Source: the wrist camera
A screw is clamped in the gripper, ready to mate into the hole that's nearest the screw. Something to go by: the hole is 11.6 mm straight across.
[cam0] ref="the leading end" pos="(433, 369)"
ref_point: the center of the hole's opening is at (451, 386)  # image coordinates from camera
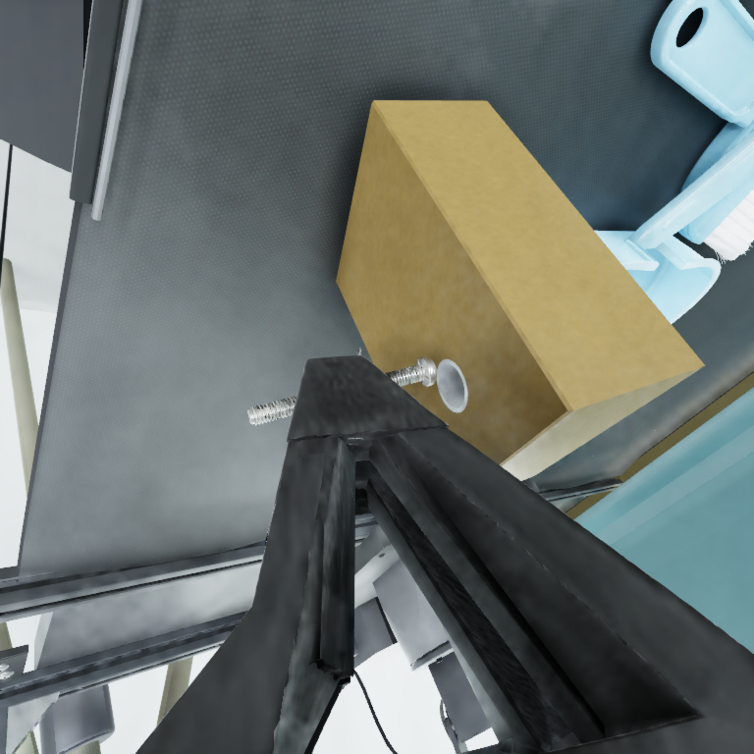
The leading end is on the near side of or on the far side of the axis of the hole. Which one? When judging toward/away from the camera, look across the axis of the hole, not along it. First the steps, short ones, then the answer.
Leading end at (433, 369), hole at (451, 386)
Gap along the axis ≈ 7.9 mm
Pushed straight in, it lands at (461, 362)
Its miss has a component of 16.2 px to the near side
Scale that way ≈ 2.14 px/mm
Offset = 16.2 / 2.14 = 7.6 mm
So: Near side

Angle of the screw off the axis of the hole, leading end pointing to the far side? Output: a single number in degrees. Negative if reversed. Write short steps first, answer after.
Leading end at (433, 369)
30 mm back along its center line: (308, 401)
If it were straight, that would be at (310, 400)
The difference has a component of 2.3 px to the far side
At about 1.05 px/mm, that's 2.3 / 1.05 = 2.2 mm
Its tail end leans asin(2.2 / 30) = 4° that way, so its leading end points to the near side
So: -4

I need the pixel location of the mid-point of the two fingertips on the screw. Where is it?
(342, 382)

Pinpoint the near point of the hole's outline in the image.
(463, 383)

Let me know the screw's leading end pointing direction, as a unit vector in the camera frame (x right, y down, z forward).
[0.92, -0.24, 0.30]

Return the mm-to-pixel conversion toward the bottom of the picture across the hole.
3.9
